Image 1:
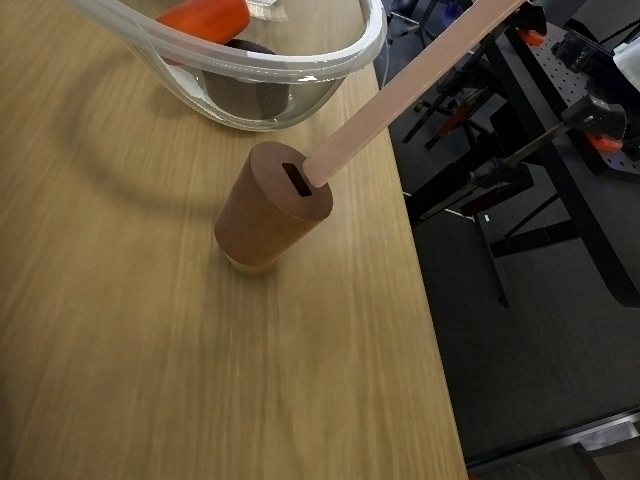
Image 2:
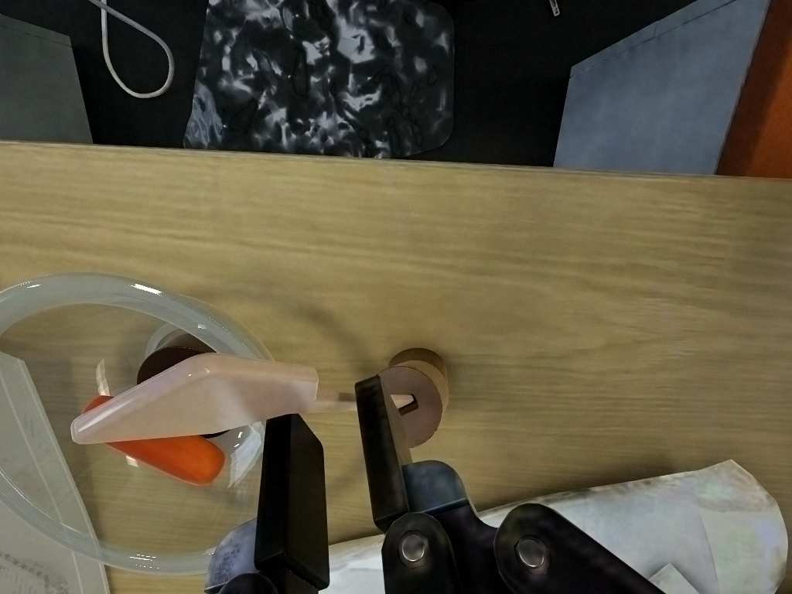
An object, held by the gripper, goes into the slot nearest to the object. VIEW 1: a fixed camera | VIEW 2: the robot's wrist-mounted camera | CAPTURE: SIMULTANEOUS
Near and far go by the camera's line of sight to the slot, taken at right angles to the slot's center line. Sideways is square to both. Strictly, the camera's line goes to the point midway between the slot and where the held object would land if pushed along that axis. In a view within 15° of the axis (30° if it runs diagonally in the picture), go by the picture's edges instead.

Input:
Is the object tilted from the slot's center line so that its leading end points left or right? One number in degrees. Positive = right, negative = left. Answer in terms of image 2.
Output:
3

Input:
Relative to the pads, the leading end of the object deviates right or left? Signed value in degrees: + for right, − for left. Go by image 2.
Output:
6

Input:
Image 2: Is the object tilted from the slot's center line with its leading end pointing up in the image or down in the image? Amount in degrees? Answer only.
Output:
9° down

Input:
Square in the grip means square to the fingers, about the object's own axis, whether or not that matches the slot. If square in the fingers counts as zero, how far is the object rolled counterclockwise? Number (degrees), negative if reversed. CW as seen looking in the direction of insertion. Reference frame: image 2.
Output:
5

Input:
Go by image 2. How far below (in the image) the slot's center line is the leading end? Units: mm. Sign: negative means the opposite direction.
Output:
-3

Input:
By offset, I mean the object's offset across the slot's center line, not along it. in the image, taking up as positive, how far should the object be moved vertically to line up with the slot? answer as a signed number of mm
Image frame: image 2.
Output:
-3 mm
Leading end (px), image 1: (308, 178)
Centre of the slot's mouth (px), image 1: (297, 179)
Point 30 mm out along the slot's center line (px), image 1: (350, 115)
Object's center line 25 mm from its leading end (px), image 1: (360, 129)
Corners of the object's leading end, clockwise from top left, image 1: (299, 166), (303, 167), (317, 189), (313, 189)
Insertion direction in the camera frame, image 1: [-0.61, 0.44, 0.65]
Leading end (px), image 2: (402, 402)
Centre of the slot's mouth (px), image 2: (401, 407)
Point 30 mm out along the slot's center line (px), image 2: (387, 420)
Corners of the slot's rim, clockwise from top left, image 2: (383, 406), (413, 393), (419, 407), (389, 421)
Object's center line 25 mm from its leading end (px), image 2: (388, 402)
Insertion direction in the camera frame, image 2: [0.20, 0.09, 0.98]
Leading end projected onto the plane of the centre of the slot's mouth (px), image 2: (404, 401)
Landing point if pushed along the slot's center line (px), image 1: (303, 184)

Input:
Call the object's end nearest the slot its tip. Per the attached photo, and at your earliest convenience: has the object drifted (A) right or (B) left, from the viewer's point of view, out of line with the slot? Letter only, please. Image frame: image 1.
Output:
A

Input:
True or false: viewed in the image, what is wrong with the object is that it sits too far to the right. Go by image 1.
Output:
True
